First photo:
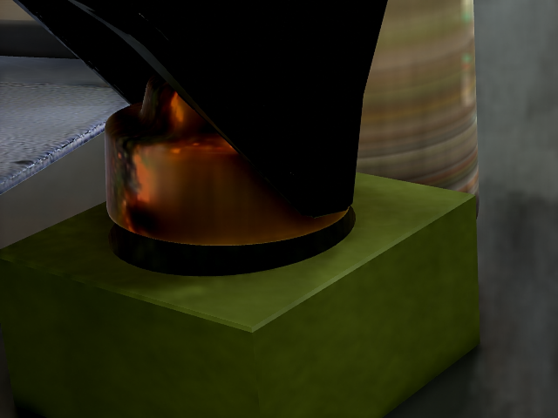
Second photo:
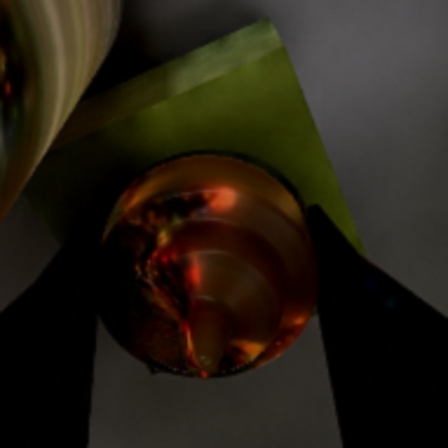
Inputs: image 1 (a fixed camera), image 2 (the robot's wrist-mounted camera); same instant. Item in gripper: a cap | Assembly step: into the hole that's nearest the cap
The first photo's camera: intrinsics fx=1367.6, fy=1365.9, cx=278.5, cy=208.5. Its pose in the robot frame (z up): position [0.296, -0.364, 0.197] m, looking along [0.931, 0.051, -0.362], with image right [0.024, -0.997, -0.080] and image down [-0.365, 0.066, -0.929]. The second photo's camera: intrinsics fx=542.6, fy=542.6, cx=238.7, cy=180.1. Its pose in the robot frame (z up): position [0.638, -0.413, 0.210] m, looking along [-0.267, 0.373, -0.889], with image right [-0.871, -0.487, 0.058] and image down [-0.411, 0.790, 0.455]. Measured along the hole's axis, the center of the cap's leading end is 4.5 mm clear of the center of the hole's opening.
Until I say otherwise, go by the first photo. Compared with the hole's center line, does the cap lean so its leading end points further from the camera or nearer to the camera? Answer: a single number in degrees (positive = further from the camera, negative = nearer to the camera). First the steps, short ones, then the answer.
Leading end at (228, 205)
10 mm back along its center line: (227, 164)
If it were straight, that would be at (224, 165)
The difference has a component of 0.6 px further from the camera
At about 1.41 px/mm, that's 0.6 / 1.41 = 0.4 mm
Its back end leans asin(0.4 / 10) = 2° that way, so its leading end points nearer to the camera
Final answer: -2
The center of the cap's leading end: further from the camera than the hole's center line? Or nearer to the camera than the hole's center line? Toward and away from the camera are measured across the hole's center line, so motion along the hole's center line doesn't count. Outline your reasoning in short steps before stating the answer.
The first photo: leading end at (228, 205), hole at (231, 224)
The second photo: leading end at (207, 249), hole at (211, 241)
Let g be the gap along the axis, d the offset away from the first photo's camera, and s the offset to the right in the first photo
s ≈ -0.2 mm
In the first photo it looks 4.7 mm out along the axis: 0.93 g + 0.37 d = 4.7
In the second photo it looks -1.2 mm across the axis (right is positive): -0.92 d + 0.4 s = -1.2
Solving: g = 4.6 mm, d = 1.2 mm
Final answer: Further
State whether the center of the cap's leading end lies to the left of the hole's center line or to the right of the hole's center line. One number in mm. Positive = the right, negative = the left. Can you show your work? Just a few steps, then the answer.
Leading end at (228, 205), hole at (231, 224)
Gap along the axis ≈ 4.5 mm
Pushed straight in, it lands at (230, 223)
Its miss has a component of 0.9 px to the left
Scale that way ≈ 4.23 px/mm
Offset = 0.9 / 4.23 = 0.2 mm
Final answer: -0.2
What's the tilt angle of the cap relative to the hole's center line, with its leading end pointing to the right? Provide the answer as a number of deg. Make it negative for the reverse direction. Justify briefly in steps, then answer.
Leading end at (228, 205)
10 mm back along its center line: (227, 164)
If it were straight, that would be at (224, 165)
The difference has a component of 3.1 px to the right
At about 4.29 px/mm, that's 3.1 / 4.29 = 0.7 mm
Its back end leans asin(0.7 / 10) = 4° that way, so its leading end points to the left
Final answer: -4
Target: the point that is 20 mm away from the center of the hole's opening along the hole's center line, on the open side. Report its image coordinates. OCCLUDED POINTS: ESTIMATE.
(223, 144)
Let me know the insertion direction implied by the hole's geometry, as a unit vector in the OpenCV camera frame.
[0.08, 0.93, 0.36]
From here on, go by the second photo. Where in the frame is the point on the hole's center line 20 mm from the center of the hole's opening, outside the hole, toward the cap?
(212, 284)
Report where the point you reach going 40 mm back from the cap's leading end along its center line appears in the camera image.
(206, 341)
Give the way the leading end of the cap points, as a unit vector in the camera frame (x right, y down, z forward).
[-0.05, -0.38, 0.92]
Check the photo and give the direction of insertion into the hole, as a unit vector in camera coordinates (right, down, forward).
[-0.06, -0.46, 0.89]
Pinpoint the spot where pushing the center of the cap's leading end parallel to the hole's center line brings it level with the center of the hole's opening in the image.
(207, 240)
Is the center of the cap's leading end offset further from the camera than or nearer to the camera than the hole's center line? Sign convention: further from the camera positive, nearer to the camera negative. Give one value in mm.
-0.3
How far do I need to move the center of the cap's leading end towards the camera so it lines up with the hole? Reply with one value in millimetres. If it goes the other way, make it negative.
-0.3
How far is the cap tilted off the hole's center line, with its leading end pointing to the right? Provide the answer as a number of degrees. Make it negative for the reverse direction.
+1
